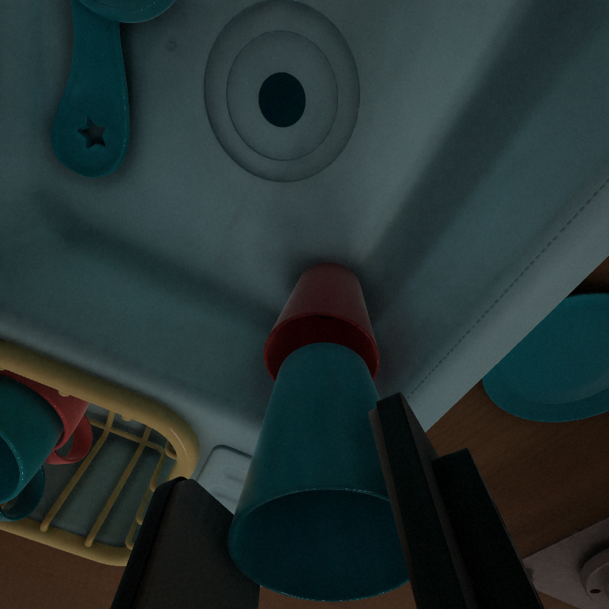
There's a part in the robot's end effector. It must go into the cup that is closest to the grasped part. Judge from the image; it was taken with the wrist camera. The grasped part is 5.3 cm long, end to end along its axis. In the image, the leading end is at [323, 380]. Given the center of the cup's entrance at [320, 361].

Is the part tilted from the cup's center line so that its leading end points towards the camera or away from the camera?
Away
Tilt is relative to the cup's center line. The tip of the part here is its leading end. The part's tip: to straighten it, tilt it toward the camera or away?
Toward, by 3.0°.
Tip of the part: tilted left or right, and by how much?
Left by 4.8°
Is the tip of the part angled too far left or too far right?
Too far left
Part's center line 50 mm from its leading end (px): [328, 535]
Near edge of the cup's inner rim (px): [325, 315]
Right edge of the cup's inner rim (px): [375, 368]
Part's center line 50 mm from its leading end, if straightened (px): [308, 539]
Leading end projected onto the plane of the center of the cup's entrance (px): [325, 362]
